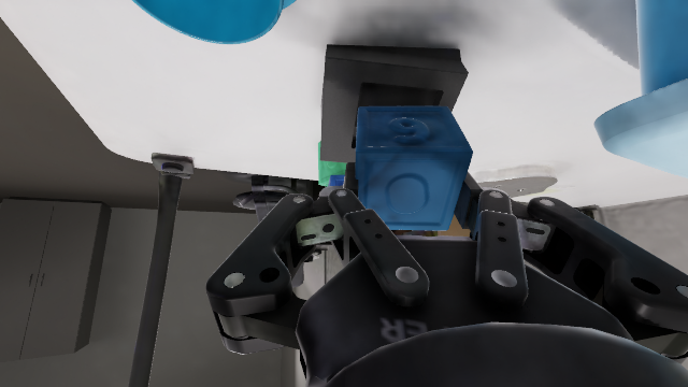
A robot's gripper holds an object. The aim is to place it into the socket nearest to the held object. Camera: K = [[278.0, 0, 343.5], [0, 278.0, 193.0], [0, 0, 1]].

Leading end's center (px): (398, 144)
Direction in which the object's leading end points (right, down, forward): [0.06, -0.64, 0.77]
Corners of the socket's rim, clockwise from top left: (361, 81), (444, 90), (419, 154), (351, 148)

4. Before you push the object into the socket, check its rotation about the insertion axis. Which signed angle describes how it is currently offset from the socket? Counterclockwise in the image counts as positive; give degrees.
+7.5°

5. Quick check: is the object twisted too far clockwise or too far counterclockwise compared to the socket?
counterclockwise
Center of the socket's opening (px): (393, 122)

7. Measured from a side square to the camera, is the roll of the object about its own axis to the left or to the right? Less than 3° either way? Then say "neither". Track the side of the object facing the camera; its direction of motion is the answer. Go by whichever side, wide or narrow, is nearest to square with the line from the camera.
Right
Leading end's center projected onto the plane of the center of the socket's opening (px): (394, 121)
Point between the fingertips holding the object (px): (400, 174)
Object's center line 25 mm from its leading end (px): (402, 165)

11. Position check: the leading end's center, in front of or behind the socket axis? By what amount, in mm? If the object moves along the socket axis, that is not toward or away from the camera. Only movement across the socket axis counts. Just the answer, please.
In front, 0.2 mm

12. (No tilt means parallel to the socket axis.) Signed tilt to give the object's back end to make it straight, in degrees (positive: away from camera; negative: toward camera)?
+7.9°
